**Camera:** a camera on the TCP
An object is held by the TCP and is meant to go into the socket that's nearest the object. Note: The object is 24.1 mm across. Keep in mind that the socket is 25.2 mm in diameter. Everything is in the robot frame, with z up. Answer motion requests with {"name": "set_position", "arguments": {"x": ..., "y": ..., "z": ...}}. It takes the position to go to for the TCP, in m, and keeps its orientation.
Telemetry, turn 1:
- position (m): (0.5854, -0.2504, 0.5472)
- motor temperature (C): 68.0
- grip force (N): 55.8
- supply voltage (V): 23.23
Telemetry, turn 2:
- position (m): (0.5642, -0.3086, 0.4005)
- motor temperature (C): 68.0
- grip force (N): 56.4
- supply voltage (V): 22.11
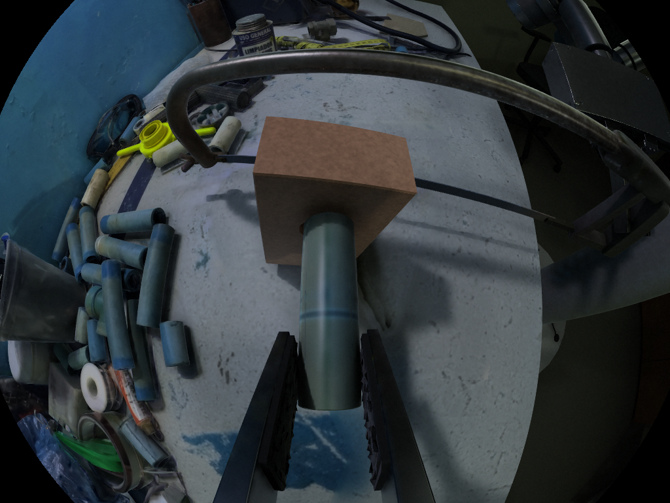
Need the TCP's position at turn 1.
(0.5854, -0.2504, 0.5472)
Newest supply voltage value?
22.11 V
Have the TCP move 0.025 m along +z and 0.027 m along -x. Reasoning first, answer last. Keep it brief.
Now at (0.5642, -0.3086, 0.4005)
Move by (-0.0270, 0.0000, 0.0250)
x: 0.5642 - 0.0270 = 0.5372
y: -0.3086 + 0.0000 = -0.3086
z: 0.4005 + 0.0250 = 0.4255
=> {"name": "set_position", "arguments": {"x": 0.5372, "y": -0.3086, "z": 0.4255}}
